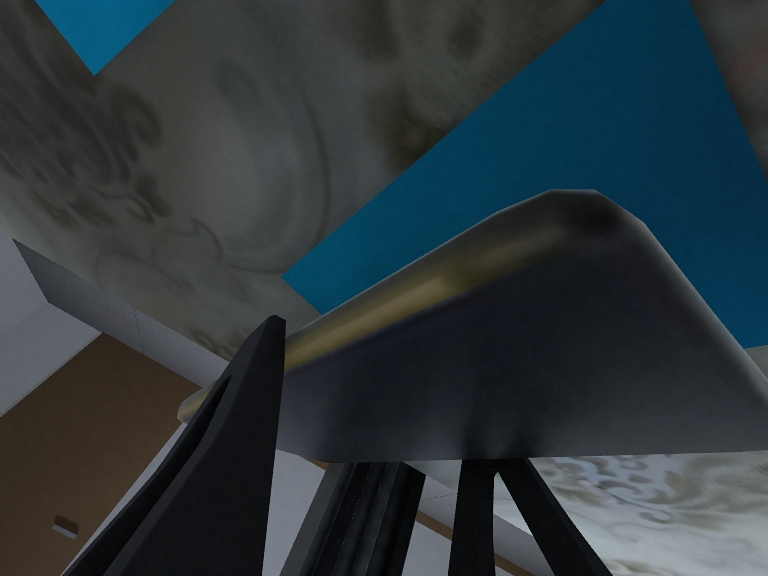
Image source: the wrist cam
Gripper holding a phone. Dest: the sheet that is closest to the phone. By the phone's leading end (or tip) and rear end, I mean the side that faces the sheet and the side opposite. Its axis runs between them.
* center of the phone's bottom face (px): x=378, y=400
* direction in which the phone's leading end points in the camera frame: [0.14, -0.80, 0.58]
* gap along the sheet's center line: 45 mm
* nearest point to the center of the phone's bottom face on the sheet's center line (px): x=458, y=405
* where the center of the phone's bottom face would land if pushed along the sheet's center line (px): x=416, y=304
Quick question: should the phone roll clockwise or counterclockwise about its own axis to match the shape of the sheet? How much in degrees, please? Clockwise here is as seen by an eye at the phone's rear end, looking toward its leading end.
clockwise, 1.3°
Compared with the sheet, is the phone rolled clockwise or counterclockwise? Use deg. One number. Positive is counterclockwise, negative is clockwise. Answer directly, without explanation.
1.3
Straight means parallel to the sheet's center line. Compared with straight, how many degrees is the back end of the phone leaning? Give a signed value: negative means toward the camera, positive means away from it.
+9.9°
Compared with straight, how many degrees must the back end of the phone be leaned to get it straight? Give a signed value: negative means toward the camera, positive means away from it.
-9.9°
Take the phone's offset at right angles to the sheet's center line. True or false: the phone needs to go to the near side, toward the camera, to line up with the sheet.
True
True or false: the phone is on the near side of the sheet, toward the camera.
False
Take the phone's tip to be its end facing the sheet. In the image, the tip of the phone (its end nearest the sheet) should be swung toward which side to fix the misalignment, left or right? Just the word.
right
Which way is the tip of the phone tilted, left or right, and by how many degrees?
Left, 11.8 degrees
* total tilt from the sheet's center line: 15.3°
